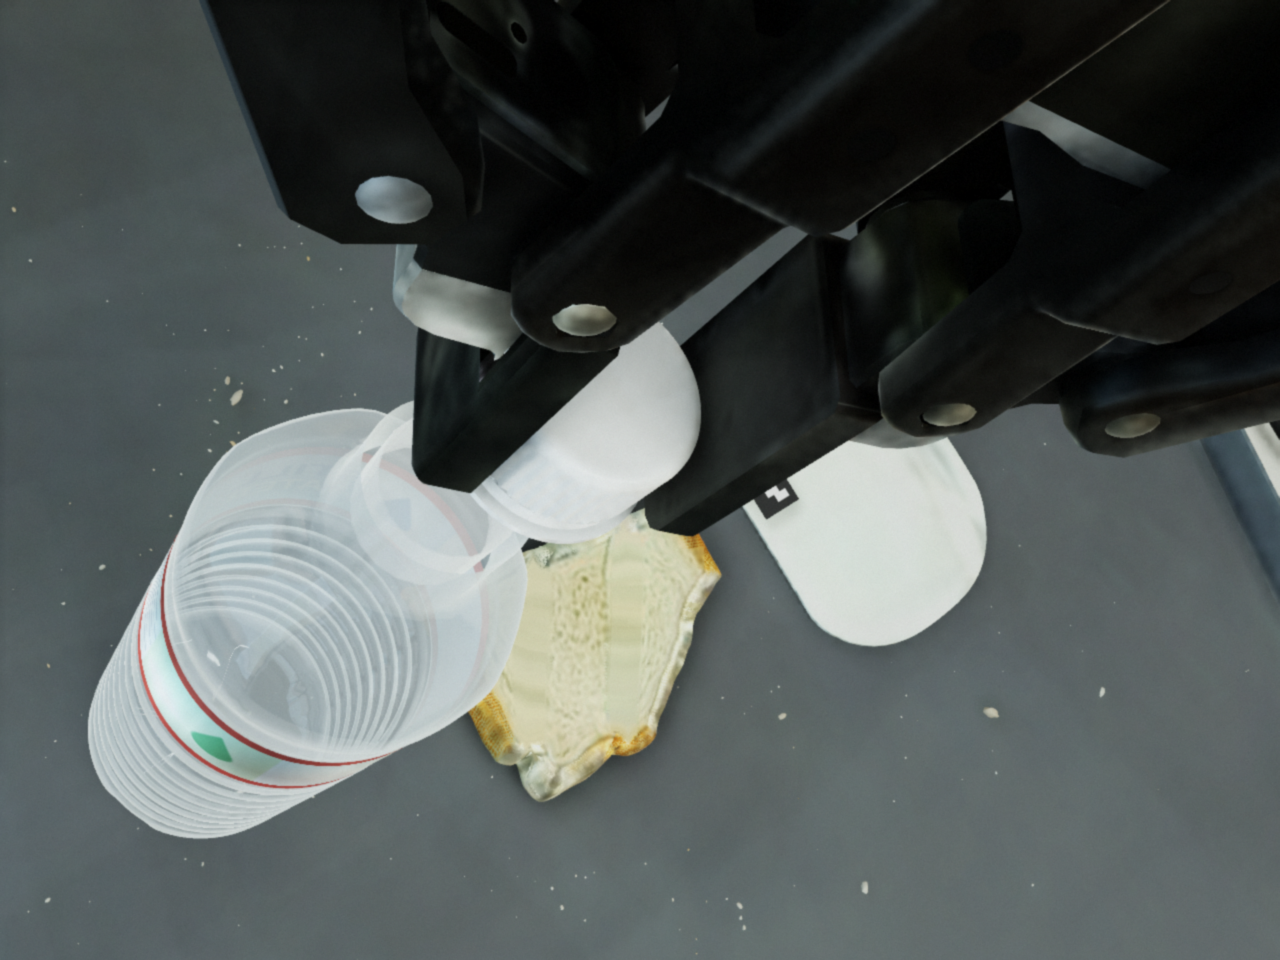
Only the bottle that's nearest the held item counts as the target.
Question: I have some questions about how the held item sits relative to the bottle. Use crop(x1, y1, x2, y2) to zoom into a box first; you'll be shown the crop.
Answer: crop(220, 230, 730, 740)
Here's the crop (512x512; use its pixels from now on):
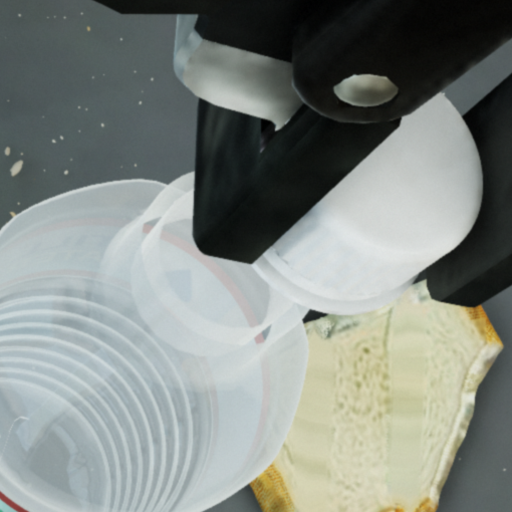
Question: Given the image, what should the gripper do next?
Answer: Move the held item 1.9 mm left and 4.3 mm up in the image. Then slide it straight on.
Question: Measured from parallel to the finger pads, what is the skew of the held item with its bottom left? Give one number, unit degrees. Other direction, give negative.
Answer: 0
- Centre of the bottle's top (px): [234, 254]
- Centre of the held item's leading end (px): [327, 210]
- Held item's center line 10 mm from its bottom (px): [365, 176]
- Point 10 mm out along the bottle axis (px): [260, 228]
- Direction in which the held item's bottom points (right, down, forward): [-0.50, 0.36, 0.79]
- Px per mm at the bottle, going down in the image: 6.5
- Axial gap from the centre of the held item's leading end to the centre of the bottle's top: 27.8 mm
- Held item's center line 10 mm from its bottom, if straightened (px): [363, 177]
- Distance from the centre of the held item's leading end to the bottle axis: 4.7 mm
